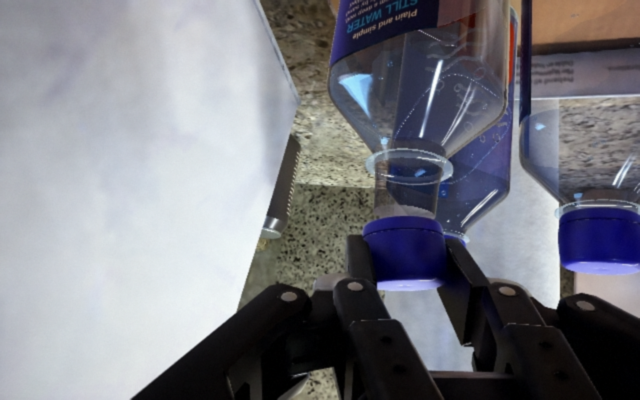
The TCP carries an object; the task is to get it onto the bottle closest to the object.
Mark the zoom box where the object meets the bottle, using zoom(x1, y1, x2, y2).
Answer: zoom(340, 180, 480, 320)
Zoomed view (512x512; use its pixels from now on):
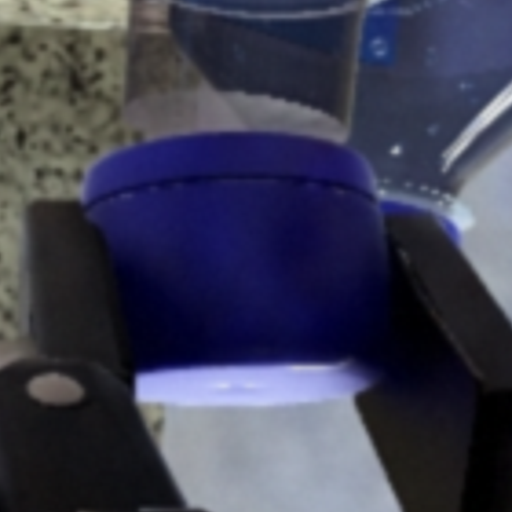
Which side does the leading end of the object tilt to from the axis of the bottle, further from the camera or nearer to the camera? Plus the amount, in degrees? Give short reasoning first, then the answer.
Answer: If it were straight, the object would be seen about 75° from end-on
It's seen about 74° from end-on
Its tail end leans 75 - 74 = 1° nearer to the camera, so its leading end points further from the camera
Final answer: Further, 1°
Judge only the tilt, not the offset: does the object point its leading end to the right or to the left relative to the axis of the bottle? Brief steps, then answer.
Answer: Leading end at (225, 172)
20 mm back along its center line: (234, 368)
If it were straight, that would be at (205, 367)
The difference has a component of 29.0 px to the right
At about 10.39 px/mm, that's 29.0 / 10.39 = 2.8 mm
Its tail end leans asin(2.8 / 20) = 8° that way, so its leading end points to the left
Final answer: Left
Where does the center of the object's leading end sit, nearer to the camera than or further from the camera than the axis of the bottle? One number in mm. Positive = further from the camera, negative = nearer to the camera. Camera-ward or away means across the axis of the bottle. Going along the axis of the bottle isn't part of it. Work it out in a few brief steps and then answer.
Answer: Leading end at (225, 172), bottle at (233, 126)
Gap along the axis ≈ 4.4 mm
Pushed straight on, it lands at (229, 130)
Its miss has a component of 4.3 px further from the camera
Scale that way ≈ 2.72 px/mm
Offset = 4.3 / 2.72 = 1.6 mm
Final answer: +1.6
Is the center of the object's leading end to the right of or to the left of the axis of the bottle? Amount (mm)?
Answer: Left, 0.4 mm
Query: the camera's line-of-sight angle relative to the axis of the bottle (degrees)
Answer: 74°
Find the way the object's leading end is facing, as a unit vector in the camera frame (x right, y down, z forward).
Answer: [0.01, -0.94, 0.33]
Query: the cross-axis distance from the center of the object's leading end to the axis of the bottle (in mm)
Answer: 1.6 mm
